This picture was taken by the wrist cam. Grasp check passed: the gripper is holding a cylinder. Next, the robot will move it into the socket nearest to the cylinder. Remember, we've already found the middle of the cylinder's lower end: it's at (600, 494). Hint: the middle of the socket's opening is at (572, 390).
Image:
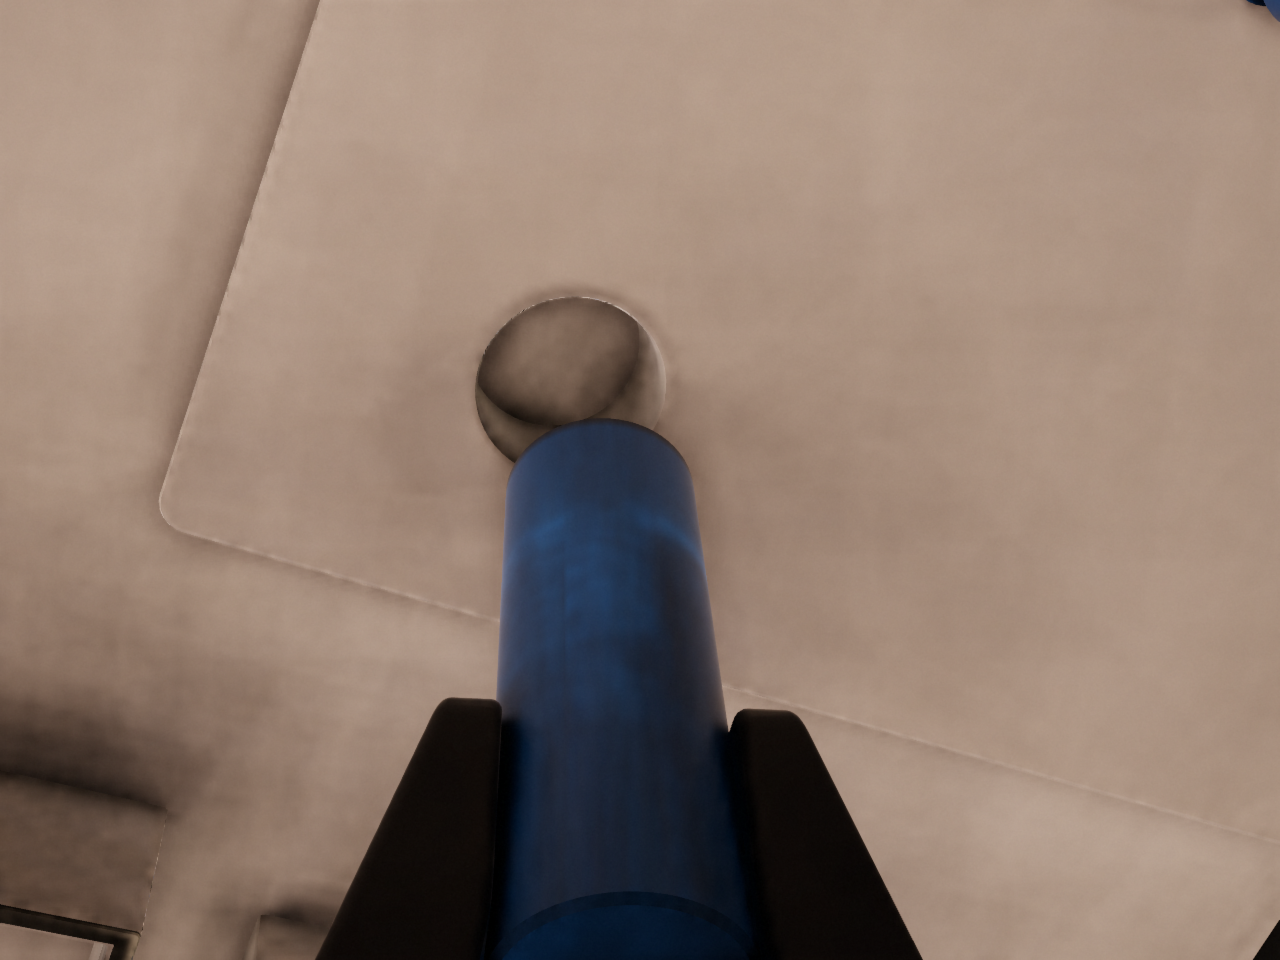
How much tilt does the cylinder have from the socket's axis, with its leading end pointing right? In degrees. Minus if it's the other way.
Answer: 10
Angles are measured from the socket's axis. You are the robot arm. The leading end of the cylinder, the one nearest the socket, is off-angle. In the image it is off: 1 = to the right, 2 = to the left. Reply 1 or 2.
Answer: 1
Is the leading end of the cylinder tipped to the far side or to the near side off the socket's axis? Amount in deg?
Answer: 9° to the near side
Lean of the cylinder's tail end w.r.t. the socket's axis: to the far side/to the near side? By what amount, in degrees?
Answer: 9° to the far side
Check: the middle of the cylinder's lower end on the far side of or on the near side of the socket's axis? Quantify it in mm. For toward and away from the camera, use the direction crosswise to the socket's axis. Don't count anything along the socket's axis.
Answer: 5.3 mm to the far side
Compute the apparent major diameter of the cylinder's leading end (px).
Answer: 187
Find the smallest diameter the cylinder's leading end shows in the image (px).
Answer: 152
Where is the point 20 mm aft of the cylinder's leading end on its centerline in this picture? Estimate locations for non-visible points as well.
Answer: (607, 651)
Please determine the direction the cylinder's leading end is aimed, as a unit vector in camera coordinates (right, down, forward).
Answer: [-0.05, -0.57, 0.82]
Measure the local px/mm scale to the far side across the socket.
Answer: 10.3
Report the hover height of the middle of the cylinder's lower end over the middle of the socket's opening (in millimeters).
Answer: 11.6
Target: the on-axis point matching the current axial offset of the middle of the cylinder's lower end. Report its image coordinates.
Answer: (589, 436)
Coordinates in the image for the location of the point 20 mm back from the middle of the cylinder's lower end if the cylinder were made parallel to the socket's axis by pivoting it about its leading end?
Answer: (640, 605)
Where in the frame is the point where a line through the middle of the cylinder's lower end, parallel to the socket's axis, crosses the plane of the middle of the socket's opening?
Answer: (581, 444)
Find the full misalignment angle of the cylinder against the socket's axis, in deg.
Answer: 13
